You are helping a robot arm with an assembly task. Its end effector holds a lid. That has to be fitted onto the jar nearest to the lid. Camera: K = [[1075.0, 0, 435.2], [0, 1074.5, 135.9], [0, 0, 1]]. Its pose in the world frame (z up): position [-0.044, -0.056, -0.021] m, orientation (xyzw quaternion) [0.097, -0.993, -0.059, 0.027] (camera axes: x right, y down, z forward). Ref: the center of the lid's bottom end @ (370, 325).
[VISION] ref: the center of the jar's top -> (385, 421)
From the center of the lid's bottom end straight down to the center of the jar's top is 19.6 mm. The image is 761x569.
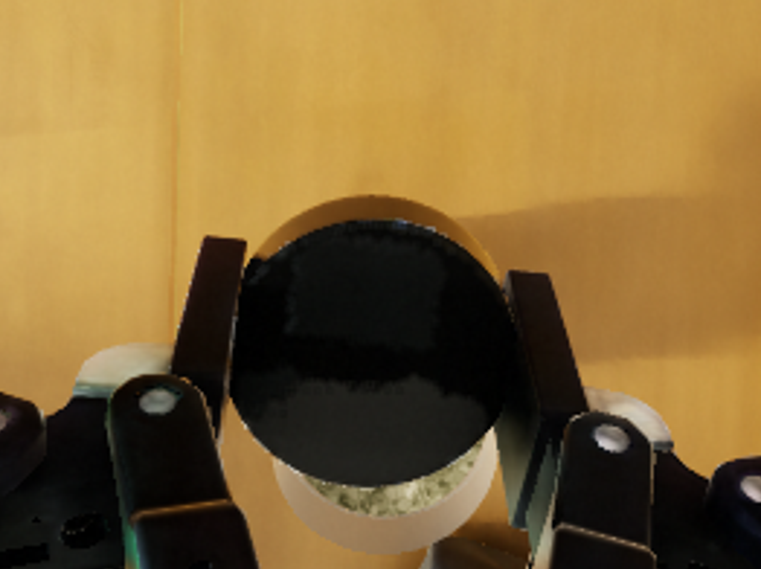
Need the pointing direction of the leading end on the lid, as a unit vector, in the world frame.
[0.06, -0.13, -0.99]
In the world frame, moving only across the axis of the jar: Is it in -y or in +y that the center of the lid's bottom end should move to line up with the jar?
+y
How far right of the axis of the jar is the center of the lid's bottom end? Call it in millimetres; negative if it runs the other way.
-3.1
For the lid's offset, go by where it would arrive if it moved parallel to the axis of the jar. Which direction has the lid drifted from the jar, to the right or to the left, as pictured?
It has drifted to the left.
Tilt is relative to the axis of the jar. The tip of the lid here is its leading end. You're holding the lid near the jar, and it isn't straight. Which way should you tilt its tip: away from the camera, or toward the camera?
away
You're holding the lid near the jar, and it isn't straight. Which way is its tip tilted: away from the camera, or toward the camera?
toward
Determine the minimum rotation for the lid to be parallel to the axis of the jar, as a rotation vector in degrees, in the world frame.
[7, 3, 0]
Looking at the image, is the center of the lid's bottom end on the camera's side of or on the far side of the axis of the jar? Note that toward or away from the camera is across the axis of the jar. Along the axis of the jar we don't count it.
camera's side
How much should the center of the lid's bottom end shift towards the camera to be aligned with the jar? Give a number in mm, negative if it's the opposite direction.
-24.2
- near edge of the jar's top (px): (388, 323)
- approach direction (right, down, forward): [-0.04, -0.12, 0.99]
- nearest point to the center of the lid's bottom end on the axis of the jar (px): (385, 466)
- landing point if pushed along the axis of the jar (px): (372, 293)
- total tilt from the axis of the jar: 8°
